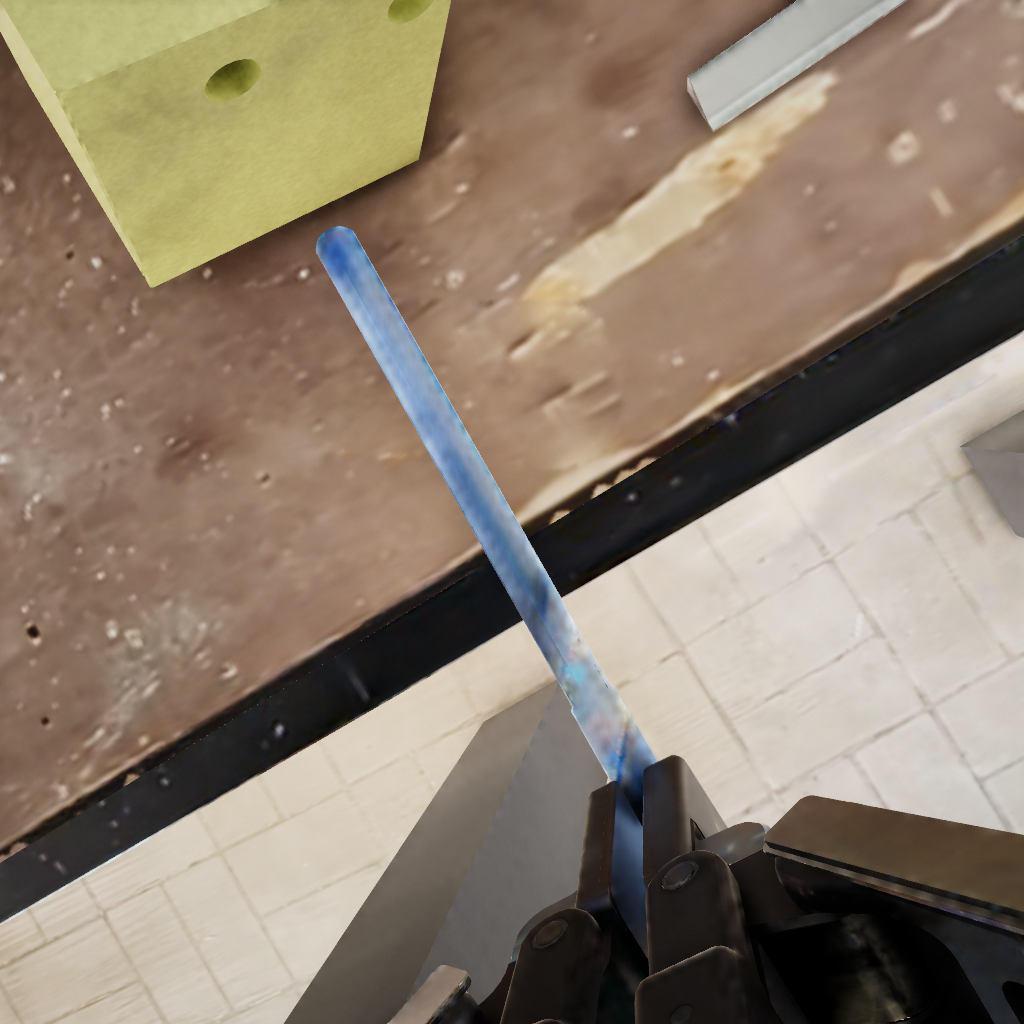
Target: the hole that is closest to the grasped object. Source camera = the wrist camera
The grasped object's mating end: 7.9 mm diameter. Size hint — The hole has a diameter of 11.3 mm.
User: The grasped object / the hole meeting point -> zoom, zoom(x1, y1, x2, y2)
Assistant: zoom(120, 0, 520, 400)
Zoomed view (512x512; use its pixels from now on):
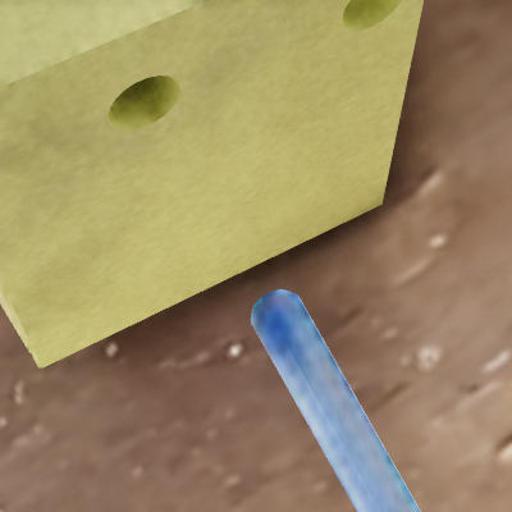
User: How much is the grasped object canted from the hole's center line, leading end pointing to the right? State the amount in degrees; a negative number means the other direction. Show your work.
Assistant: Leading end at (270, 301)
30 mm back along its center line: (370, 478)
If it were straight, that would be at (376, 478)
The difference has a component of 6.0 px to the left
At about 6.93 px/mm, that's 6.0 / 6.93 = 0.9 mm
Its back end leans asin(0.9 / 30) = 2° that way, so its leading end points to the right
=> +2
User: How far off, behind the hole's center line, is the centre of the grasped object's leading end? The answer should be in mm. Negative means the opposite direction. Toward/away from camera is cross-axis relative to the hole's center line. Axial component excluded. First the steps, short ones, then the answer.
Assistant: Leading end at (270, 301), hole at (144, 103)
Gap along the axis ≈ 32.2 mm
Pushed straight in, it lands at (156, 112)
Its miss has a component of 13.2 px away from the viewer
Scale that way ≈ 3.78 px/mm
Offset = 13.2 / 3.78 = 3.5 mm
=> +3.5
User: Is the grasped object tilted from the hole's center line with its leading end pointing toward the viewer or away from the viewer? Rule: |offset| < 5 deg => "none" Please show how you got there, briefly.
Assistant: If it were straight, the grasped object would be seen about 70° from end-on
It's seen about 67° from end-on
Its back end leans 70 - 67 = 3° toward the viewer, so its leading end points away from the viewer
=> none
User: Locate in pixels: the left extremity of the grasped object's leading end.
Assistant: (246, 314)
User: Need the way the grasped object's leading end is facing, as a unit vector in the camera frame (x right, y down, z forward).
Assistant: [-0.49, -0.87, 0.06]
